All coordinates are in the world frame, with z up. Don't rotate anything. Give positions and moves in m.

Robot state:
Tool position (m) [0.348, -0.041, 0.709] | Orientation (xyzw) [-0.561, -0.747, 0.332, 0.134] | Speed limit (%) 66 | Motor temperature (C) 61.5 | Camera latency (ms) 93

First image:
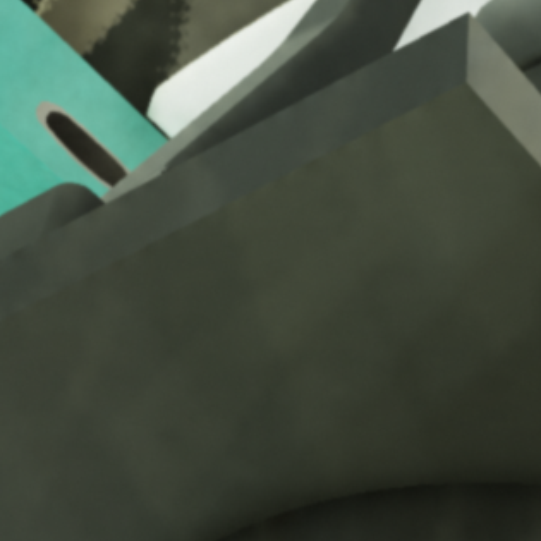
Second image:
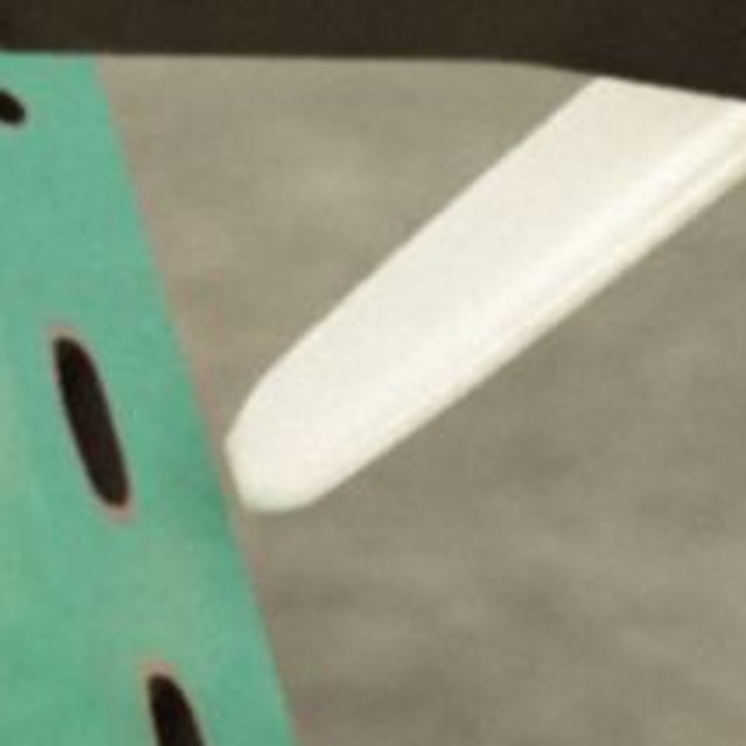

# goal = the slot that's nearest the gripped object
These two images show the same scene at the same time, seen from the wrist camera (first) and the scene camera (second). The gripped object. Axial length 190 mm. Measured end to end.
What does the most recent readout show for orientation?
[-0.561, -0.747, 0.332, 0.134]
